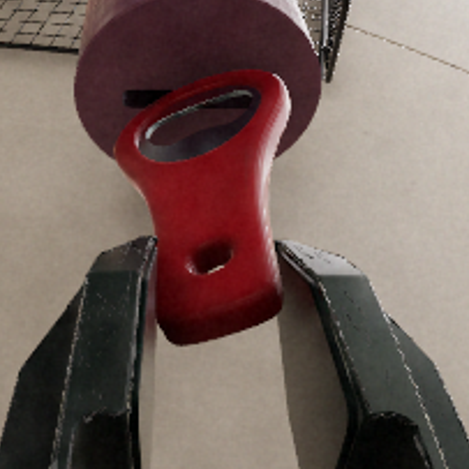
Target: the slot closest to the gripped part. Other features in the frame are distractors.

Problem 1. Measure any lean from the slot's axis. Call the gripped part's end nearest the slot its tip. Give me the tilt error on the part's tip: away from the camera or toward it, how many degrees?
Away from the camera, 17°

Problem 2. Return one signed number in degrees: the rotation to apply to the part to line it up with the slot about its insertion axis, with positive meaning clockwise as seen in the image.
25

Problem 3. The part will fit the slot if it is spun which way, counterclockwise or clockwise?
clockwise

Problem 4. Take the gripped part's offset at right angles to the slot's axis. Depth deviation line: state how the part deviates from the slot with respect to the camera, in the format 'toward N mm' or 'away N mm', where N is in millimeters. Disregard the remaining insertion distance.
toward 10.6 mm

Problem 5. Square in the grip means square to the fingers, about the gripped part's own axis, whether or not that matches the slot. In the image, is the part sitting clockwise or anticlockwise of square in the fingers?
anticlockwise
